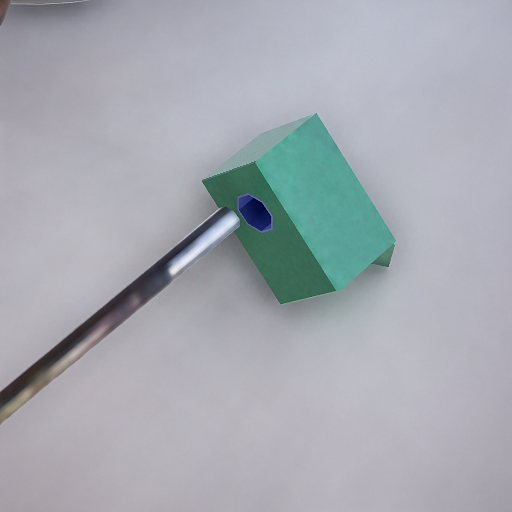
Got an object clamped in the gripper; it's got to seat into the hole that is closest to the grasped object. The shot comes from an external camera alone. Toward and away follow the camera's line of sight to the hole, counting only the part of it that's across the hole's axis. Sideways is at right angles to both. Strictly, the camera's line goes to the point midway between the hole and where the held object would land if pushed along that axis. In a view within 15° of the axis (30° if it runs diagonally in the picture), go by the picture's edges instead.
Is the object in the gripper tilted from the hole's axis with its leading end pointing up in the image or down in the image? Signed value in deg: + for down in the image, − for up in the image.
0
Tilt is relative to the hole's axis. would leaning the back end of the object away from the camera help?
no
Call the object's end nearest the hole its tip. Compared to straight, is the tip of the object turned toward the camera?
Yes
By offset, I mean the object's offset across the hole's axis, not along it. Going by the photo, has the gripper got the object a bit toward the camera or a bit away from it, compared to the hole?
A bit away from the camera, 0.8 mm.
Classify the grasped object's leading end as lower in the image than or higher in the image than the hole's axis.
Higher
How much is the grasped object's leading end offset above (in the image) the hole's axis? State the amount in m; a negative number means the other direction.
0.0038
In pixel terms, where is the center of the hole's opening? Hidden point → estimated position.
(254, 213)
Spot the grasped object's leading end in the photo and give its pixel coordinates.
(230, 216)
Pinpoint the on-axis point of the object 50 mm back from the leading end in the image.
(112, 314)
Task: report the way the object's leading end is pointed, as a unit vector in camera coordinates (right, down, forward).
[0.66, -0.56, 0.50]
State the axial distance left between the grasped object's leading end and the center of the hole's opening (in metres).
0.0066 m
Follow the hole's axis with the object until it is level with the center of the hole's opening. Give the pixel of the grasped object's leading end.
(245, 204)
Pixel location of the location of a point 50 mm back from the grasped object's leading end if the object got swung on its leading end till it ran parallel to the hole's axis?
(113, 311)
